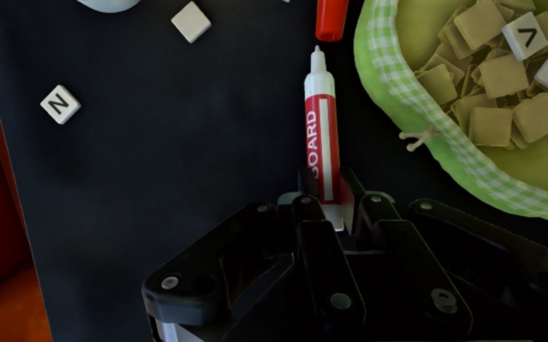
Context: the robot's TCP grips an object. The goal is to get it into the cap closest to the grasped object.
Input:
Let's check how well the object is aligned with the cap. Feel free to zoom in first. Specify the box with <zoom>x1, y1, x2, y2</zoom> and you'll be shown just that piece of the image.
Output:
<zoom>270, 10, 370, 110</zoom>
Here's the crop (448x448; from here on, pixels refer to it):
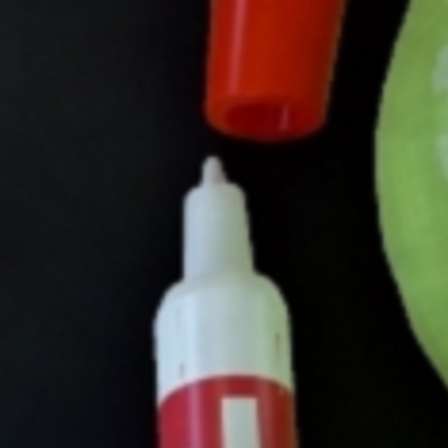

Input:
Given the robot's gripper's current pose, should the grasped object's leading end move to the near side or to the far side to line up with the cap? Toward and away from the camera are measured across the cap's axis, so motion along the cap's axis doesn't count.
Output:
Near side

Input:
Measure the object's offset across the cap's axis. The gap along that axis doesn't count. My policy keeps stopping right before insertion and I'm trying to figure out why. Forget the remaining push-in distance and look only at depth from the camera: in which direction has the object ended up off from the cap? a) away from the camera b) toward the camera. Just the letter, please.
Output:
a

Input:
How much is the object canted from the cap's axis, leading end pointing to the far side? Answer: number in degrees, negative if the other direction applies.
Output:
16

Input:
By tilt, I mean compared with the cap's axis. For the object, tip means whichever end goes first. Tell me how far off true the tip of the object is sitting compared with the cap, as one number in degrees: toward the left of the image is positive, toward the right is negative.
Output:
9°

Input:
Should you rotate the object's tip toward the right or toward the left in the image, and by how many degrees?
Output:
Toward the right, 9°

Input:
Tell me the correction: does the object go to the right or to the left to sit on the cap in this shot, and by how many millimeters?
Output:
To the right, 6.4 millimeters

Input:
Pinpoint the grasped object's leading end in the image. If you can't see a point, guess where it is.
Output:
(212, 160)

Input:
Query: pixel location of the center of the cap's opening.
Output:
(264, 118)

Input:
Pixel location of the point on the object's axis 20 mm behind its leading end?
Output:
(219, 286)

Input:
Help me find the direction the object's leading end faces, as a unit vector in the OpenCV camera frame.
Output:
[-0.01, -0.97, 0.24]

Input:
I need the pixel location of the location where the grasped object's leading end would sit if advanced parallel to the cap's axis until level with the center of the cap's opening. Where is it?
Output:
(216, 127)

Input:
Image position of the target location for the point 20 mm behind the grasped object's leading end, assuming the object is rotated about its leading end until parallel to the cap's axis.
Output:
(195, 303)
